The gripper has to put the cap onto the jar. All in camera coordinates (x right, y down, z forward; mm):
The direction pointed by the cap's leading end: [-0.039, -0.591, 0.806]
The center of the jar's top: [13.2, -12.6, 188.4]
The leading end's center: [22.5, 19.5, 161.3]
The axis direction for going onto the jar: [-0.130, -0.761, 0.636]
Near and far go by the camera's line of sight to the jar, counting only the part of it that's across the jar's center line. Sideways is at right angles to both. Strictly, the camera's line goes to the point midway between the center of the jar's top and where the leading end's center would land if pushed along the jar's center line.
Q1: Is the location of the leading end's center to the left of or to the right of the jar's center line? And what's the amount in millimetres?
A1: 4 mm right
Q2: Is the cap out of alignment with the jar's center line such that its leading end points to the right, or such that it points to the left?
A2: Right
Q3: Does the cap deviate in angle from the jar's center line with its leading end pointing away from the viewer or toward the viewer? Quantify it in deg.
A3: 15° away
